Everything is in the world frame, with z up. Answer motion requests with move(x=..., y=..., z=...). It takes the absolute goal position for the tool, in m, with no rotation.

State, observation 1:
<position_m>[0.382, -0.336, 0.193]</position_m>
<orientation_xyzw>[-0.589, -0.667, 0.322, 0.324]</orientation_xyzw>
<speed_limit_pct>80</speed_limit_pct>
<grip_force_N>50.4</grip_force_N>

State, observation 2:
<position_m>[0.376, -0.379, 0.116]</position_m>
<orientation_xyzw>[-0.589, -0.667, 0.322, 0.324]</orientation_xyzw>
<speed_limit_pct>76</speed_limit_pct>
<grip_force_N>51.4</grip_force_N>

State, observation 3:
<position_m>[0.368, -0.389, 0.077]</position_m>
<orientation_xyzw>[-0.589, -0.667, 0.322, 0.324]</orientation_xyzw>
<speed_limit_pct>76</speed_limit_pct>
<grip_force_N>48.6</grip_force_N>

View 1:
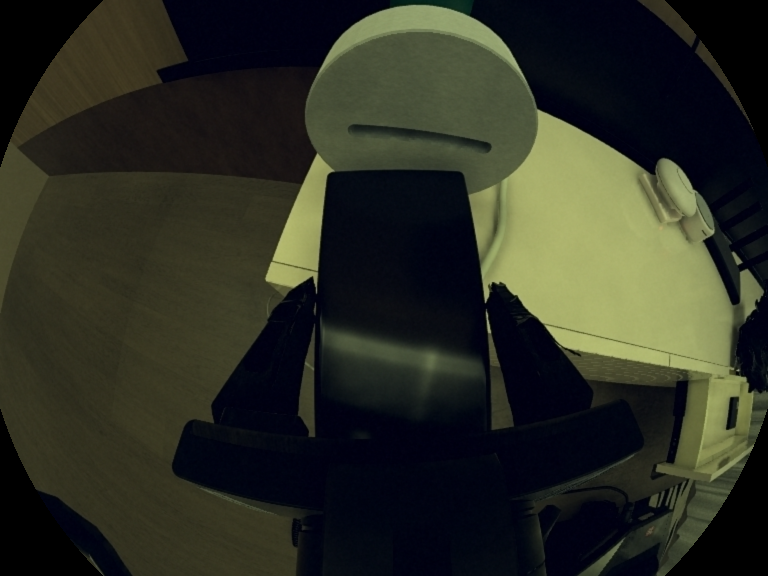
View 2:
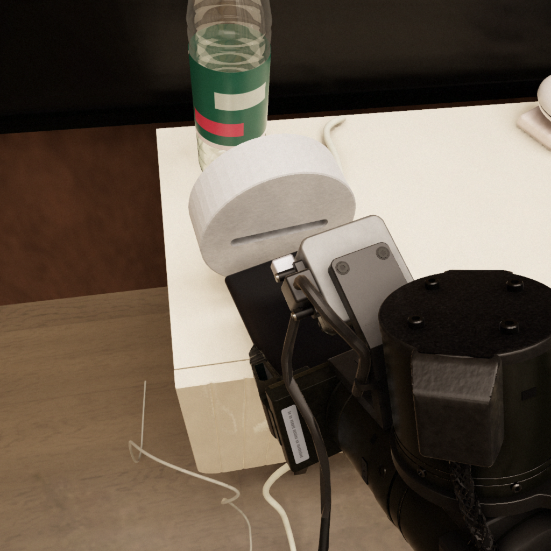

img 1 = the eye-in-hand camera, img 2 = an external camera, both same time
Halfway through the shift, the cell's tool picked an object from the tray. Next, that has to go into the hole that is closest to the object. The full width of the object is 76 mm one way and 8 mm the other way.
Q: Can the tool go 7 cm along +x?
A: move(x=0.438, y=-0.389, z=0.077)
